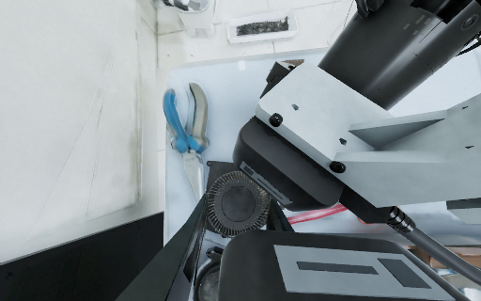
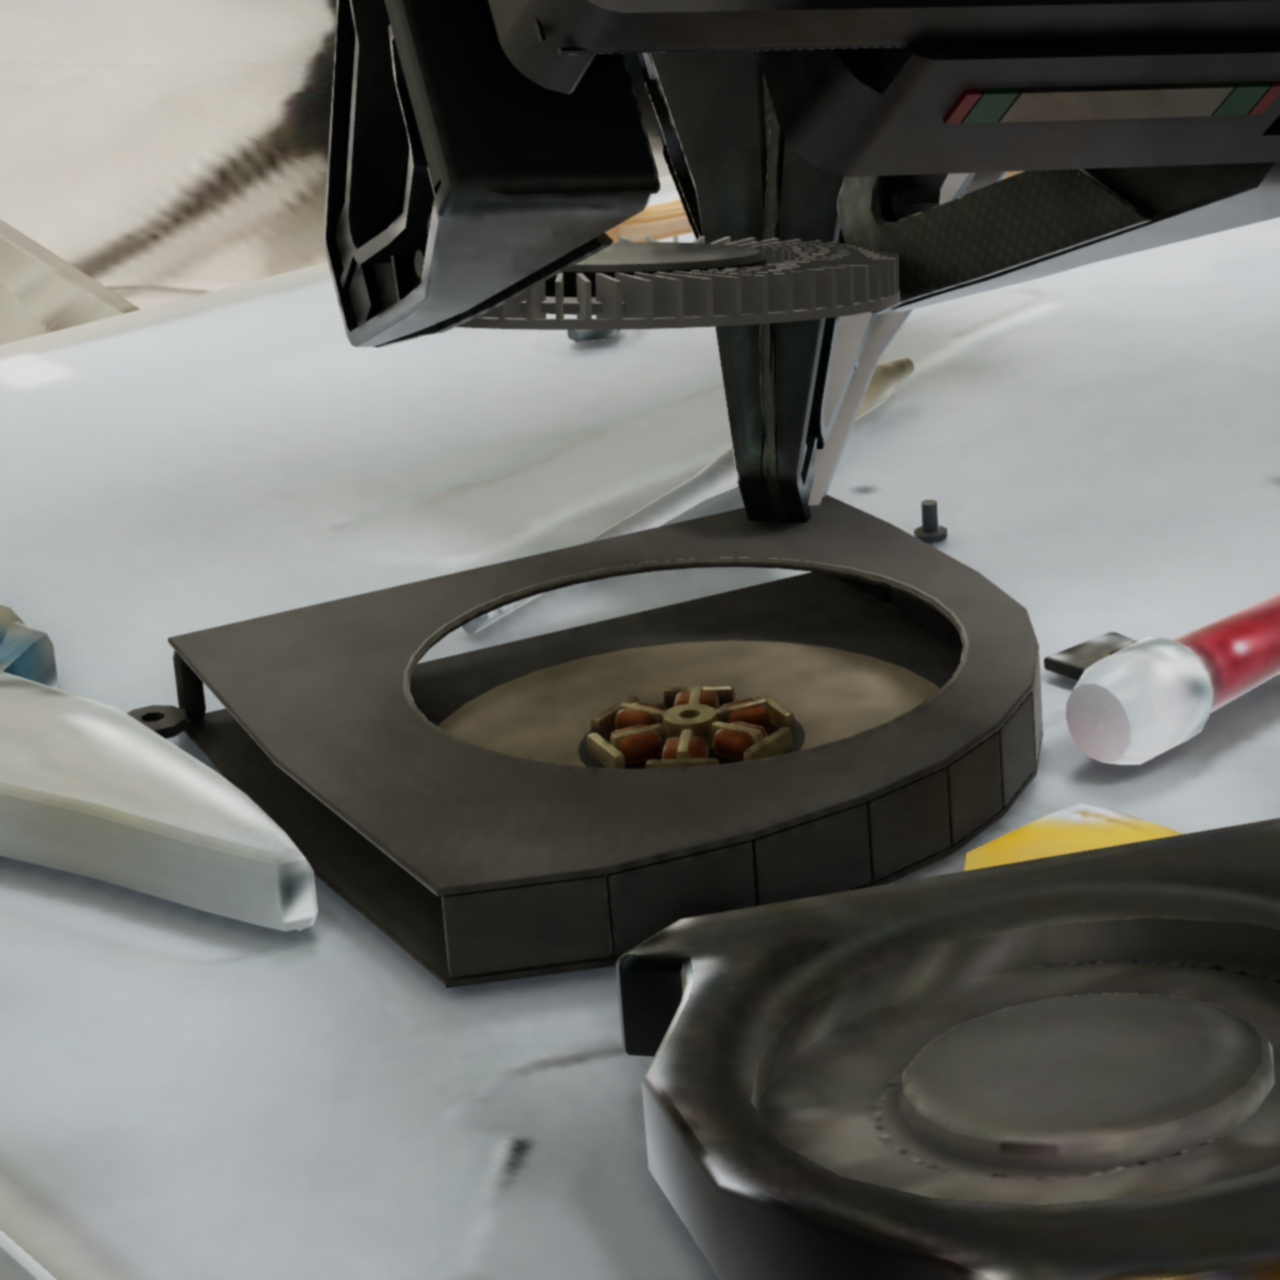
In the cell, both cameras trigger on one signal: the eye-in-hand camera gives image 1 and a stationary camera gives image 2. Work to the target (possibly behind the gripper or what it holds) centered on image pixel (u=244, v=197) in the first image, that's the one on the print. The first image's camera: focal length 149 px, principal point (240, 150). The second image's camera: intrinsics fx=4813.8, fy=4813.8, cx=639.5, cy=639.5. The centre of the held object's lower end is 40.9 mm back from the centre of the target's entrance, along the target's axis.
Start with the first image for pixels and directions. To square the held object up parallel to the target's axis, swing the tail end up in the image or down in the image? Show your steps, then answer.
Leading end at (238, 203)
10 mm back along its center line: (238, 203)
If it were straight, that would be at (236, 205)
The difference has a component of 1.9 px up in the image
At about 1.2 px/mm, that's 1.9 / 1.2 = 1.6 mm
Its tail end leans asin(1.6 / 10) = 9° that way, so its leading end points down in the image
Final answer: Down
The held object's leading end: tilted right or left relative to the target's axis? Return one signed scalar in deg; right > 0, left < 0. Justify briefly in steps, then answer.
Leading end at (238, 203)
10 mm back along its center line: (238, 203)
If it were straight, that would be at (236, 205)
The difference has a component of 1.8 px right
At about 1.15 px/mm, that's 1.8 / 1.15 = 1.6 mm
Its tail end leans asin(1.6 / 10) = 9° that way, so its leading end points left
Final answer: -9
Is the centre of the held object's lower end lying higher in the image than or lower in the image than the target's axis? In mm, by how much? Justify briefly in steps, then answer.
Leading end at (238, 203), target at (244, 197)
Gap along the axis ≈ 40.9 mm
Pushed straight in, it lands at (241, 194)
Its miss has a component of 2.5 px up in the image
Scale that way ≈ 0.86 px/mm
Offset = 2.5 / 0.86 = 2.9 mm
Final answer: Higher, 2.9 mm
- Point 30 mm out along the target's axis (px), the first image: (242, 203)
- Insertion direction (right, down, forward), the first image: [0.09, 0.11, 0.99]
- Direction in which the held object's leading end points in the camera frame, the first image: [-0.07, 0.27, 0.96]
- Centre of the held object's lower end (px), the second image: (620, 303)
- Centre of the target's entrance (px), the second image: (685, 660)
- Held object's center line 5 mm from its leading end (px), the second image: (620, 255)
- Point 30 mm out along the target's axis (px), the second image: (666, 400)
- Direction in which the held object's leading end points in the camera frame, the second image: [0.01, 0.99, 0.16]
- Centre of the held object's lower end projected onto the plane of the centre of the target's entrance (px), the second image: (648, 659)
